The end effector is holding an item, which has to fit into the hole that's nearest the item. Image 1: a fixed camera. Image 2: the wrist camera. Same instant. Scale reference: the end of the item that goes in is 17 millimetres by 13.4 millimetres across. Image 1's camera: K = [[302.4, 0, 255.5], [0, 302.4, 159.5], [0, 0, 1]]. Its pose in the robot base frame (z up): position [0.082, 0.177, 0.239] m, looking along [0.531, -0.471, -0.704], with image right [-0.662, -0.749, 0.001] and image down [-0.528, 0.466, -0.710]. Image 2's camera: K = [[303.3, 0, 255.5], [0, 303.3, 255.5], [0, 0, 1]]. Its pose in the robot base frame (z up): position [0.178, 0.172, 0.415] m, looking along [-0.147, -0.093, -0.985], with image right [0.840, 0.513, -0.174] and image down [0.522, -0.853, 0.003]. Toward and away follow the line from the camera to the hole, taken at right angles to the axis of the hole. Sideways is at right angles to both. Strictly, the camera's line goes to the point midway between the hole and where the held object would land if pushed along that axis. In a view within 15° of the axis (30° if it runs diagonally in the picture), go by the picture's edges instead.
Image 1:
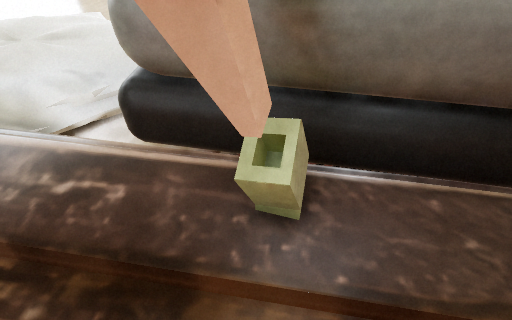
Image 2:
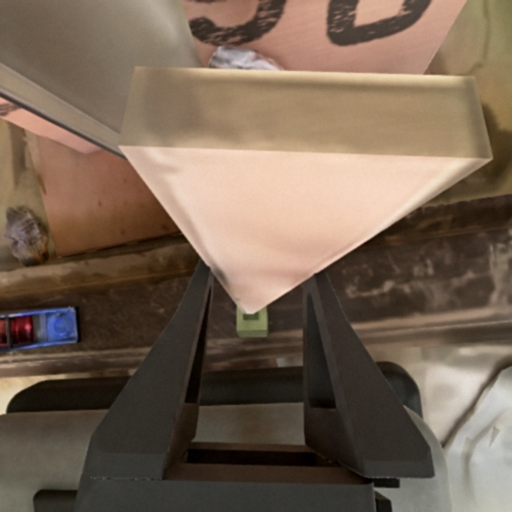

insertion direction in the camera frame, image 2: [0.02, 0.39, 0.92]

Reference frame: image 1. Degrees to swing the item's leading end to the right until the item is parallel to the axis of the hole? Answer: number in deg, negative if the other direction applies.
-1

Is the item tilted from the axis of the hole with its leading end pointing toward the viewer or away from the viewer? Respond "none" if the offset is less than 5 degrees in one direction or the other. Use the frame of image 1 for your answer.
toward

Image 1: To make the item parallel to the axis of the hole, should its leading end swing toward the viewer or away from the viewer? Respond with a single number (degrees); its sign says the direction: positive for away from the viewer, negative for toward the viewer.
+7
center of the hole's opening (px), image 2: (250, 310)
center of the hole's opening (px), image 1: (269, 149)
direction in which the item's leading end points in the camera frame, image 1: [0.30, 0.50, 0.81]
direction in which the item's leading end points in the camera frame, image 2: [-0.06, 0.30, 0.95]

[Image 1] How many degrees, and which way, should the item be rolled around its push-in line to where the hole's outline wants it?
3° counterclockwise.

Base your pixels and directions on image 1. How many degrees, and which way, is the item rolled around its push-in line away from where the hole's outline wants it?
3° clockwise.
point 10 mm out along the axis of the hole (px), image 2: (250, 307)
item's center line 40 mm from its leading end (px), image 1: (217, 40)
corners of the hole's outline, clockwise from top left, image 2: (243, 300), (258, 300), (258, 319), (243, 320)
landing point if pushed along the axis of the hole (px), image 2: (249, 310)
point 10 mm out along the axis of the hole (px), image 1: (264, 140)
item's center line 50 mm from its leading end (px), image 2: (251, 292)
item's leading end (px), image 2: (248, 303)
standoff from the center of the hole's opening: 27.2 mm
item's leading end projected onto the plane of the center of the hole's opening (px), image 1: (270, 149)
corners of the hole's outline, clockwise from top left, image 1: (258, 133), (286, 134), (280, 168), (251, 165)
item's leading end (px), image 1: (257, 120)
